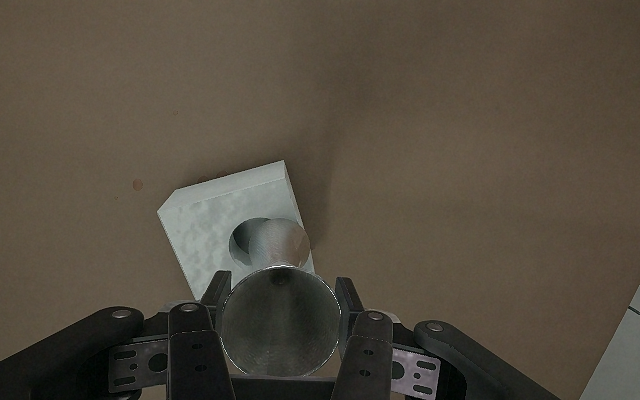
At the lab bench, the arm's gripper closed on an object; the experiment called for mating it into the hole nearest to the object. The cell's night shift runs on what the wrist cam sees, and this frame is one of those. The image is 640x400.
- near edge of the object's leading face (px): [281, 217]
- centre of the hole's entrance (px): [260, 246]
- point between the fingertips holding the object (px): [283, 294]
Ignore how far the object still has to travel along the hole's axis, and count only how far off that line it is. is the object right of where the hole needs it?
yes
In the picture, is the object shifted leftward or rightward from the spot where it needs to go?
It's shifted rightward.
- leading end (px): [279, 248]
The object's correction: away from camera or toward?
Away from the camera.
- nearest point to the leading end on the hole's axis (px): [260, 249]
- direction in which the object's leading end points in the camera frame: [-0.11, -0.13, 0.98]
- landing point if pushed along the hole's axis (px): [279, 245]
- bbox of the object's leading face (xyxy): [248, 218, 310, 277]
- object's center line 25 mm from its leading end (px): [279, 258]
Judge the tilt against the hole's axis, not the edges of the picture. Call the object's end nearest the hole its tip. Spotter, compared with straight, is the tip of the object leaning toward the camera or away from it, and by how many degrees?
Away from the camera, 11.5°
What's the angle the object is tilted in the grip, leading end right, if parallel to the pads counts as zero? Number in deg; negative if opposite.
-1.7
